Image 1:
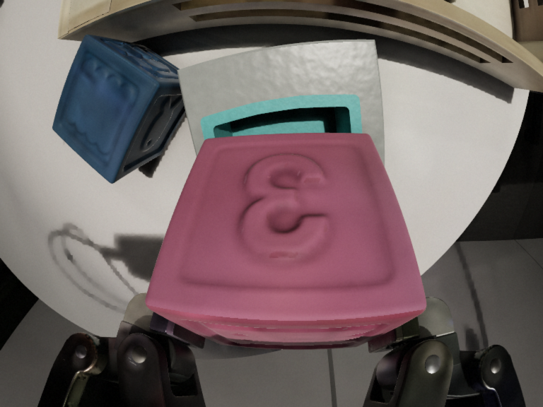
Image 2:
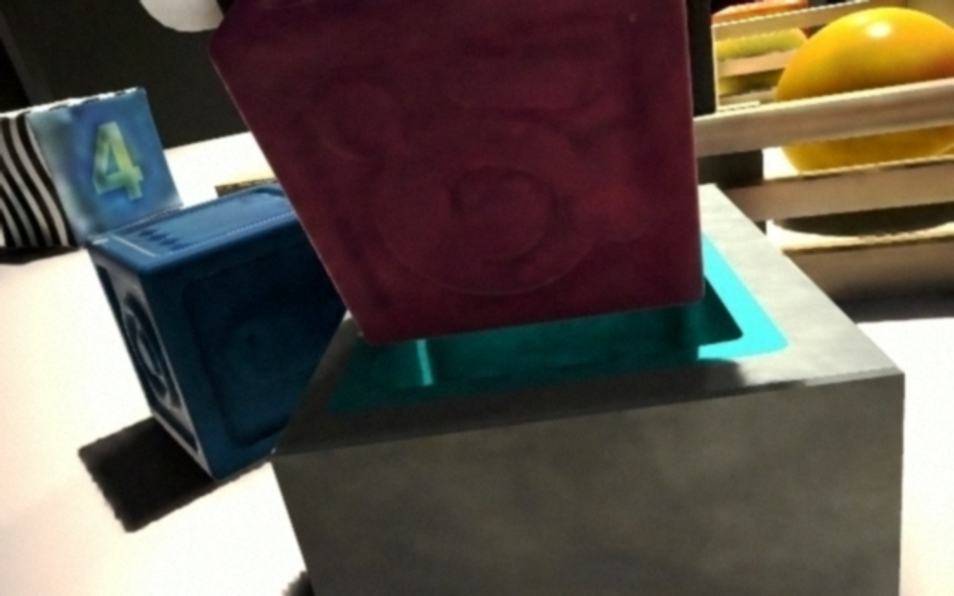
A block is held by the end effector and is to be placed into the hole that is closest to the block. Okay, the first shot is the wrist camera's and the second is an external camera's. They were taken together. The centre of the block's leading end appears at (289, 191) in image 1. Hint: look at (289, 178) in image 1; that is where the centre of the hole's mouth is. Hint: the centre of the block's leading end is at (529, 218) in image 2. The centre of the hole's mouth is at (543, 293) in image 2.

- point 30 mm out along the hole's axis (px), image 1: (290, 210)
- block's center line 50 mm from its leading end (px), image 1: (286, 329)
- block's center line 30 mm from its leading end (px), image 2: (488, 67)
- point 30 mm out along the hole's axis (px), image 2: (516, 130)
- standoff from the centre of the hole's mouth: 14.4 mm
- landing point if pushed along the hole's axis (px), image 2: (541, 293)
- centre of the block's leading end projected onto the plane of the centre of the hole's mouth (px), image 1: (288, 178)

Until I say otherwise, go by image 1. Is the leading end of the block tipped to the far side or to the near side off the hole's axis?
near side

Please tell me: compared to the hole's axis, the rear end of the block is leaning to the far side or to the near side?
far side

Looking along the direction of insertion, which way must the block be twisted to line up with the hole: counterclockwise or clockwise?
counterclockwise

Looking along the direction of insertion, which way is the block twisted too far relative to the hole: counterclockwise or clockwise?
clockwise

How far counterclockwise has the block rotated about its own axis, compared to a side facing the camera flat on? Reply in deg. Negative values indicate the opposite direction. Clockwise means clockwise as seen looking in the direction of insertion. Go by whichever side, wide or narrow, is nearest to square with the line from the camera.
2

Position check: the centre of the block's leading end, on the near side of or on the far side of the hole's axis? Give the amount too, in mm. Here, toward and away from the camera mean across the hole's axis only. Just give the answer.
near side, 0.2 mm

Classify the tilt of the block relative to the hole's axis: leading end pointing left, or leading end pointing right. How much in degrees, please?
right, 2 degrees

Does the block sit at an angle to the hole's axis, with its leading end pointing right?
yes
